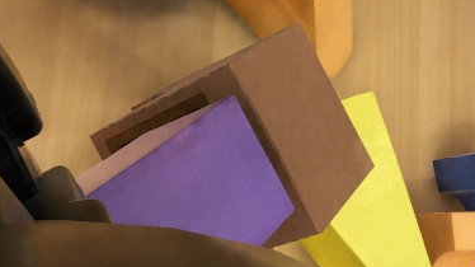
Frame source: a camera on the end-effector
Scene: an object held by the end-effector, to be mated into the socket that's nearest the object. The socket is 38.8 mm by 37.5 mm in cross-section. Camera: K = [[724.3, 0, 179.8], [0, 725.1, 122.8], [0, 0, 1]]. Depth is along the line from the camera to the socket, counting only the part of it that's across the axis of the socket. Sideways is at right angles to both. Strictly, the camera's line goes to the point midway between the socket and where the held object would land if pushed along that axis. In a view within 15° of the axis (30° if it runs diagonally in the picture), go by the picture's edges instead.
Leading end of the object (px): (216, 169)
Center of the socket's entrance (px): (183, 178)
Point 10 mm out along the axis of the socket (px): (167, 190)
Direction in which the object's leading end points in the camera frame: [0.55, -0.38, 0.74]
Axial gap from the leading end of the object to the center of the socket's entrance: 15 mm
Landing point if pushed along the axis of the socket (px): (239, 150)
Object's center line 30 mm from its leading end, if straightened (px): (161, 214)
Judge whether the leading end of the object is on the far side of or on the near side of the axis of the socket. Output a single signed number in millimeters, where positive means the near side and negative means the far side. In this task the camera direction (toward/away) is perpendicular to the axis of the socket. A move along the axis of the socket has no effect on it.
25
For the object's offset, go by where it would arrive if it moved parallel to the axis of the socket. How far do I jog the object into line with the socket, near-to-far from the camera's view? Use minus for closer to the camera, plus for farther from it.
+25 mm
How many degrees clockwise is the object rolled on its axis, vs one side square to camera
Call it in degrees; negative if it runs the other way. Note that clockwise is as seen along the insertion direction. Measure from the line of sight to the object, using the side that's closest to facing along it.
15
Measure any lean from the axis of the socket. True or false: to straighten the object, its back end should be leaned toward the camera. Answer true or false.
true
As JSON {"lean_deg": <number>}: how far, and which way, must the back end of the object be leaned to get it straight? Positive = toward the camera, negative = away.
{"lean_deg": 4}
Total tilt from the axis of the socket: 4 degrees
